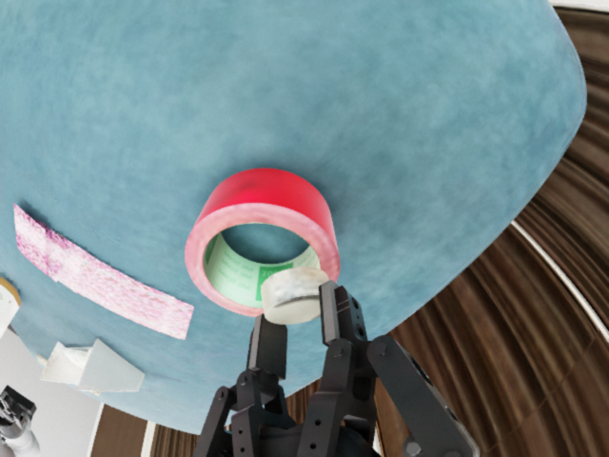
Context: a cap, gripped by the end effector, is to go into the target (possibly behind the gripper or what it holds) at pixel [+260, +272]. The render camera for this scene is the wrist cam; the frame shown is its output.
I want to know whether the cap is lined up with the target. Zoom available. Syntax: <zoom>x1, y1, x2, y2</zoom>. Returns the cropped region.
<zoom>100, 110, 440, 450</zoom>
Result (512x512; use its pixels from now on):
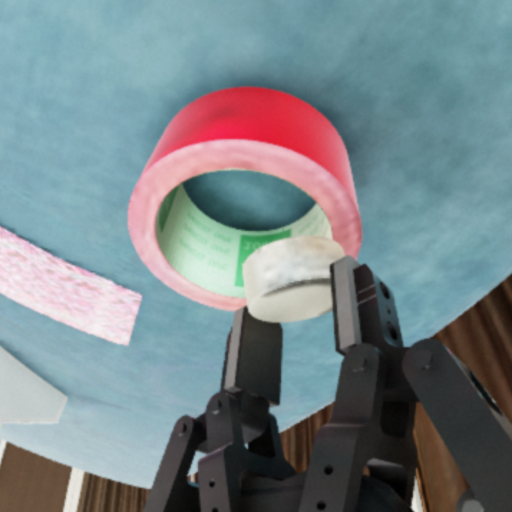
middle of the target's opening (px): [242, 244]
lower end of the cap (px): [293, 262]
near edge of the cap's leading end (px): [300, 234]
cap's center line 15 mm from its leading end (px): [300, 296]
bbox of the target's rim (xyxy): [154, 169, 333, 299]
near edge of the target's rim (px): [243, 169]
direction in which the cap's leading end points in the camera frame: [-0.20, -0.76, 0.62]
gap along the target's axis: 10.1 mm
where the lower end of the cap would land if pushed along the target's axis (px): [293, 243]
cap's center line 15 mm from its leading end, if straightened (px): [293, 291]

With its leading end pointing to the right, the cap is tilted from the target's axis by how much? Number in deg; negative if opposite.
-12

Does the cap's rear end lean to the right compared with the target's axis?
yes

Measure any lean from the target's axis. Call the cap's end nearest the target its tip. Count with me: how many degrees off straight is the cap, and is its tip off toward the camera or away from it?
14 degrees, toward the camera.

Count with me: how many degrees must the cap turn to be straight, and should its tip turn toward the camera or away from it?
14 degrees, away from the camera.

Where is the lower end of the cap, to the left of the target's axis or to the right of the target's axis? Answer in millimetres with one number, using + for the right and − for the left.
21.1

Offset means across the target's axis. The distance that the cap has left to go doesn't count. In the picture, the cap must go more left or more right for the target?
More left
